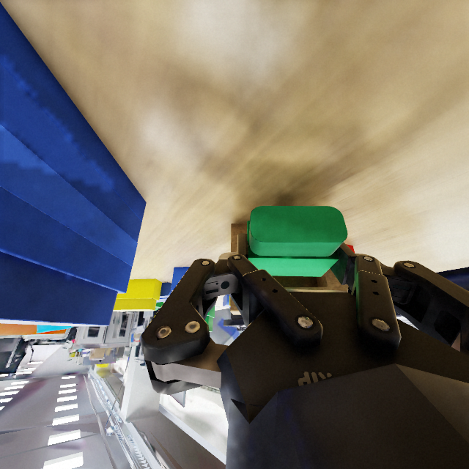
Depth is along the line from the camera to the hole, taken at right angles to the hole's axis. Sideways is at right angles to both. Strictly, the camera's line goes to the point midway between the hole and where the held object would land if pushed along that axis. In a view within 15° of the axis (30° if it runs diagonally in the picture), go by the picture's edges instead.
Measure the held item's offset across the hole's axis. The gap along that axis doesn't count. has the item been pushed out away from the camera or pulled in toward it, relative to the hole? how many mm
pushed out away from the camera, 4.1 mm
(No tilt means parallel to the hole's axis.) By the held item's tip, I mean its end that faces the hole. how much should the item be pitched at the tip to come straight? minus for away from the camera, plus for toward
-4°
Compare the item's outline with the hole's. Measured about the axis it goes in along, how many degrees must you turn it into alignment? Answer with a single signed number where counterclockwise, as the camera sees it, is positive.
+2 degrees
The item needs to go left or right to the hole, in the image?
Right
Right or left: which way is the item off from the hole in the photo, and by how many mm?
Left, 7.4 mm
